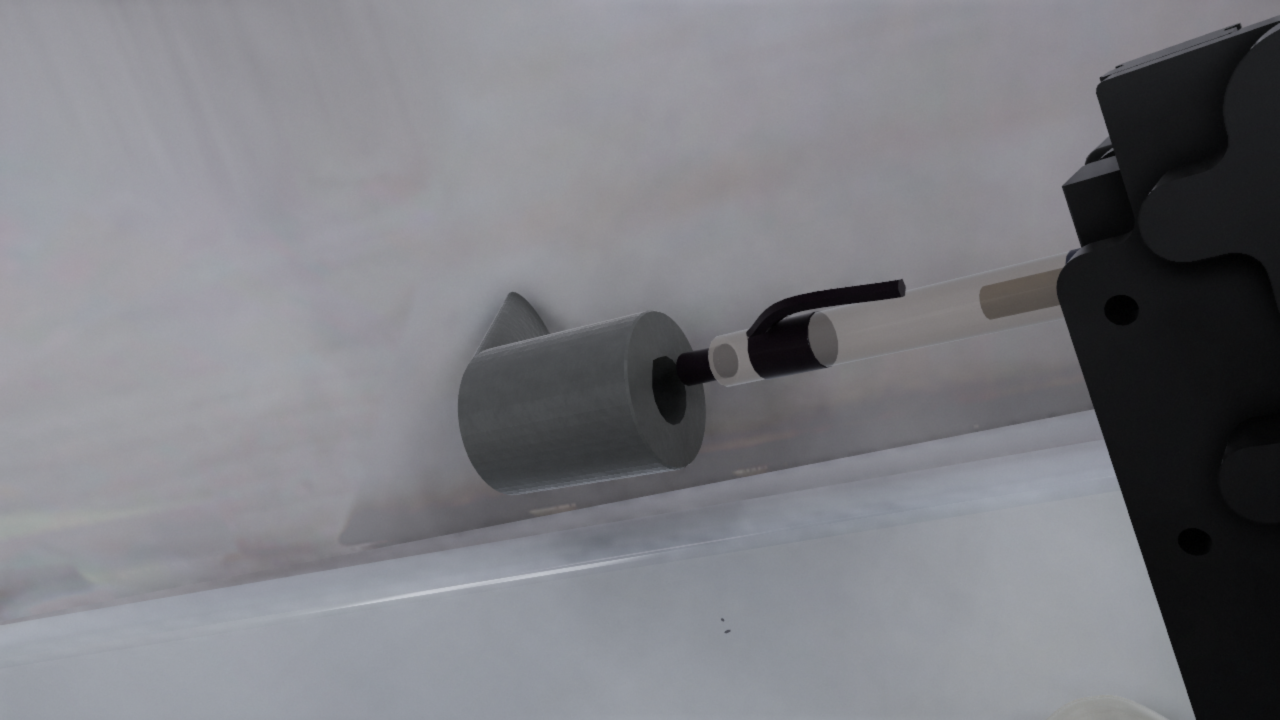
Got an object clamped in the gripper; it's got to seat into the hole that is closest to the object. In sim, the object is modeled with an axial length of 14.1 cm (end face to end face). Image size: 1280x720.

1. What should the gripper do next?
Tilt the object's rear end 11° away from the viewer, pivoting on its leading end. Move the object 3.2 mm toward the bottom of the picture and 3.2 mm toward the viewer. Then slide it straight in.
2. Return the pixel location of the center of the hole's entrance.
(668, 388)
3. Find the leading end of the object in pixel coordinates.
(686, 369)
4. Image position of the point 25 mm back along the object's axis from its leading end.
(784, 348)
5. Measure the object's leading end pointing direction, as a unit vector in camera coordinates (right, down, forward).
[-0.75, 0.18, 0.64]
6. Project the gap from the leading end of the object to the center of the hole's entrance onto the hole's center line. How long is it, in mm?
3.3 mm
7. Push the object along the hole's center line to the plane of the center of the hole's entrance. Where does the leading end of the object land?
(672, 372)
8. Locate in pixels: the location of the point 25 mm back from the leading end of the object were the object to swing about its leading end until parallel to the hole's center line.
(795, 347)
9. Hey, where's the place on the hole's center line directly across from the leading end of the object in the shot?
(682, 386)
